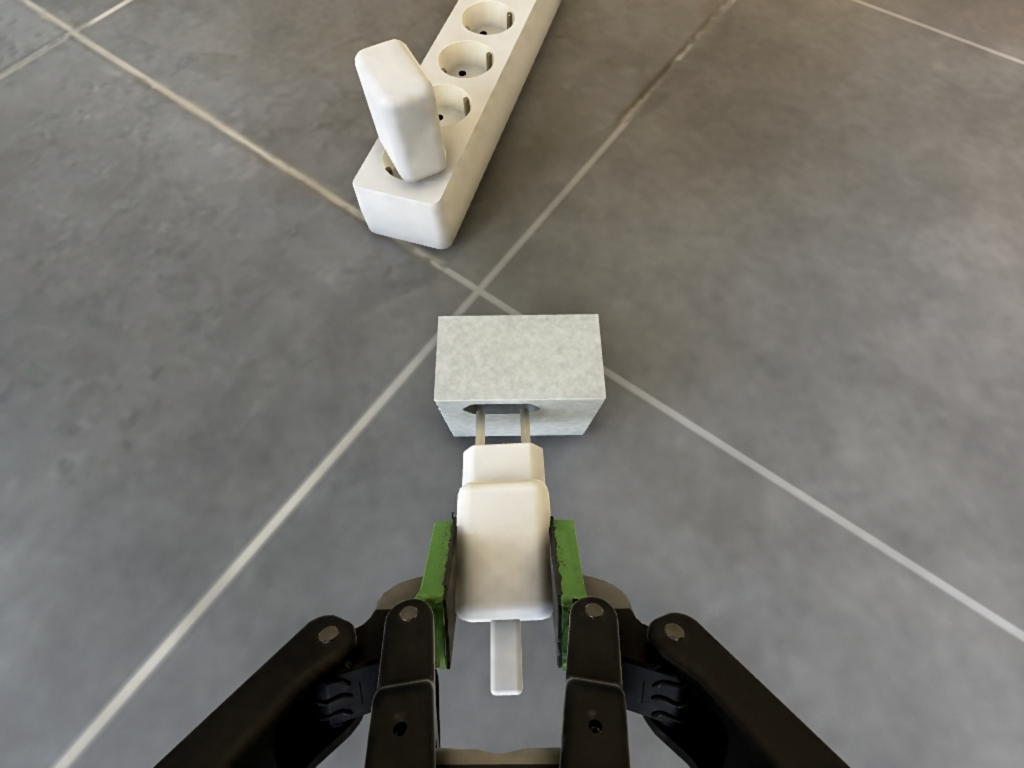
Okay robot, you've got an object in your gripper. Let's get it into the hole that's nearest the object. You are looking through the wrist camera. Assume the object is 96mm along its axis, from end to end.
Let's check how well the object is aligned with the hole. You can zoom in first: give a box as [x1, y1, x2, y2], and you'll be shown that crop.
[360, 280, 830, 750]
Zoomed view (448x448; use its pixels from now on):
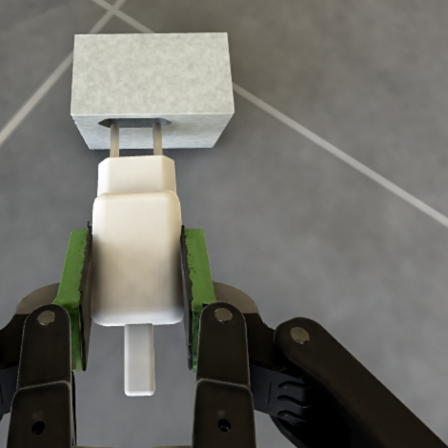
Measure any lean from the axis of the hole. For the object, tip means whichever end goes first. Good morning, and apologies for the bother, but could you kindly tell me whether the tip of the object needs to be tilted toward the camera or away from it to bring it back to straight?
Toward
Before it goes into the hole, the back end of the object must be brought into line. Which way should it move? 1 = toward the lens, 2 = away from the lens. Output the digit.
2
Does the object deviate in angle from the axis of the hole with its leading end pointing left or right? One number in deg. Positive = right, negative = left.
-0.5
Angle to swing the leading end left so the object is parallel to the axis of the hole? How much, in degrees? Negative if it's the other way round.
-0.5
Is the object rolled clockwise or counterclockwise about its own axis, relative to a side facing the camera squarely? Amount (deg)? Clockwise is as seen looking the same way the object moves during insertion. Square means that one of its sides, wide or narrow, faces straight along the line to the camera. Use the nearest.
3.8 degrees counterclockwise
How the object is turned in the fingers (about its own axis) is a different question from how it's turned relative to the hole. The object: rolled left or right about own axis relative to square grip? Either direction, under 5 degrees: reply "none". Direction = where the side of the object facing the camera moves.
none
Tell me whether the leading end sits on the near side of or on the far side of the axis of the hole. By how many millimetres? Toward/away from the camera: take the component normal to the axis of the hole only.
0 mm
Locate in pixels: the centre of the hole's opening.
(134, 123)
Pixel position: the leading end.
(135, 125)
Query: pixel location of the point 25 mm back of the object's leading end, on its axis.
(136, 179)
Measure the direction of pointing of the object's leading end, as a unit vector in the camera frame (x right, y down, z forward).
[-0.03, -0.85, 0.53]
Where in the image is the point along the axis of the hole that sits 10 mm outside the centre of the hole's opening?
(134, 145)
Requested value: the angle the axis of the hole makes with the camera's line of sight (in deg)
72.7
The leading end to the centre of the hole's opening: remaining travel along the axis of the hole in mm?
1 mm
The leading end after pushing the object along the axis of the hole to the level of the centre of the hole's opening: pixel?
(135, 123)
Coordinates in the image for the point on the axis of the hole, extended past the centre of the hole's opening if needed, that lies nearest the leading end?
(134, 124)
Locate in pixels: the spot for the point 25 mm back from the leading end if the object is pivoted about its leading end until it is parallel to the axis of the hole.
(136, 182)
